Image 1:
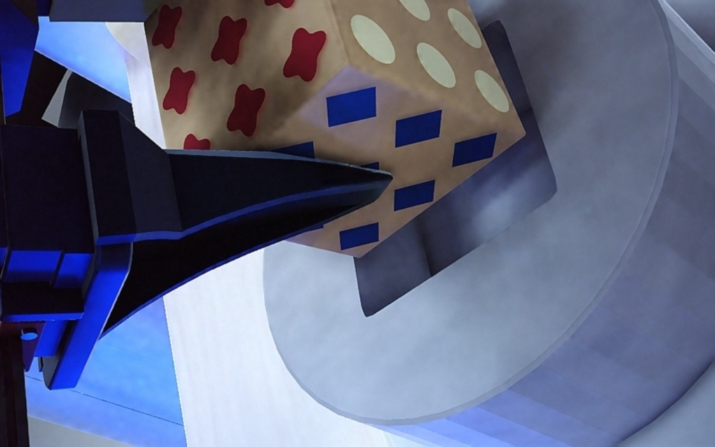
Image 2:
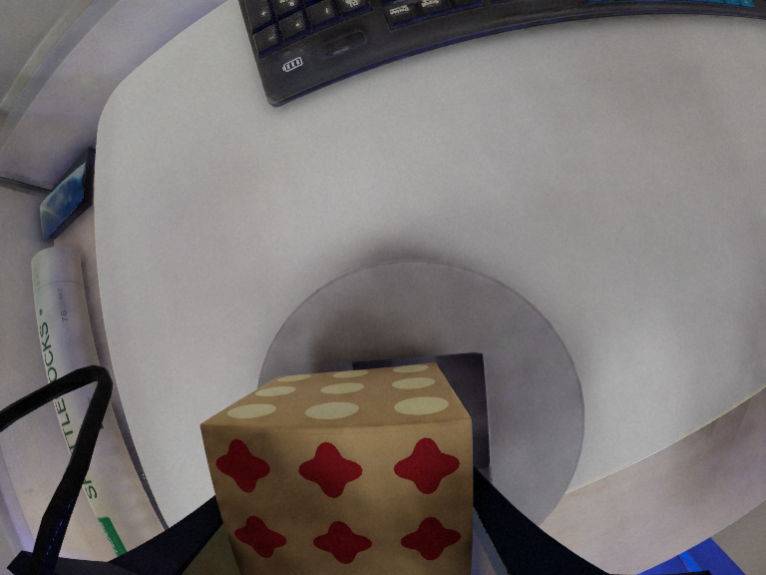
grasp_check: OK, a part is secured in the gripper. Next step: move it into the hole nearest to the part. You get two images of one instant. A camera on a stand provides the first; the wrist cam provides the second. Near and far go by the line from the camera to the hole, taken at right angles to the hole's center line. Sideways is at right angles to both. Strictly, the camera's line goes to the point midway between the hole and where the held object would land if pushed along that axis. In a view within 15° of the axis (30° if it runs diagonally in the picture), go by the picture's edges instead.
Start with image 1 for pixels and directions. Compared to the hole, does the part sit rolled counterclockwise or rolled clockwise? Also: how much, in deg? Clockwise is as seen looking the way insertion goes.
clockwise, 0.9°
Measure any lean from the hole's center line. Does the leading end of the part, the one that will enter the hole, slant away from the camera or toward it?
away
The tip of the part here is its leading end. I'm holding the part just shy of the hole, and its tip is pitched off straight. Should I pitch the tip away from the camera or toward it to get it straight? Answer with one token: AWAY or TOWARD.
TOWARD
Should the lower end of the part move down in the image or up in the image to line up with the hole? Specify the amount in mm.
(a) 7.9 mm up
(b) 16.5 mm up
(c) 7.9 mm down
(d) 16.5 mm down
c
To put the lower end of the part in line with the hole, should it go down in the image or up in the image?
down
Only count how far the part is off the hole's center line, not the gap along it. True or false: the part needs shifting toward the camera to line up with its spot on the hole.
True
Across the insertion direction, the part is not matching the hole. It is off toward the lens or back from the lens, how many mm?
Back from the lens, 12.9 mm.
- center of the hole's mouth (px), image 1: x=432, y=165
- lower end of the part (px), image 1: x=406, y=111
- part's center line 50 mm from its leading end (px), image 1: x=255, y=51
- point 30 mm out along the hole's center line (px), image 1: x=347, y=111
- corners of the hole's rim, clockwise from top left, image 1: x=335, y=146, x=499, y=14, x=562, y=191, x=363, y=322
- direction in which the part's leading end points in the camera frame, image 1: [0.70, 0.18, 0.69]
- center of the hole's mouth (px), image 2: x=407, y=438
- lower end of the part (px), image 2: x=363, y=444
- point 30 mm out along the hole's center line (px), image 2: x=389, y=472
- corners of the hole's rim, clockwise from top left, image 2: x=321, y=364, x=484, y=349, x=493, y=503, x=342, y=504
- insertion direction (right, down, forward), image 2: [0.24, 0.06, 0.97]
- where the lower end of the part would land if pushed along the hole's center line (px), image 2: x=368, y=438
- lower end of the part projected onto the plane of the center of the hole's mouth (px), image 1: x=423, y=122
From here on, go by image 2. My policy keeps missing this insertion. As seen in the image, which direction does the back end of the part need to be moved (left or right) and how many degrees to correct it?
Left, 11.5 degrees
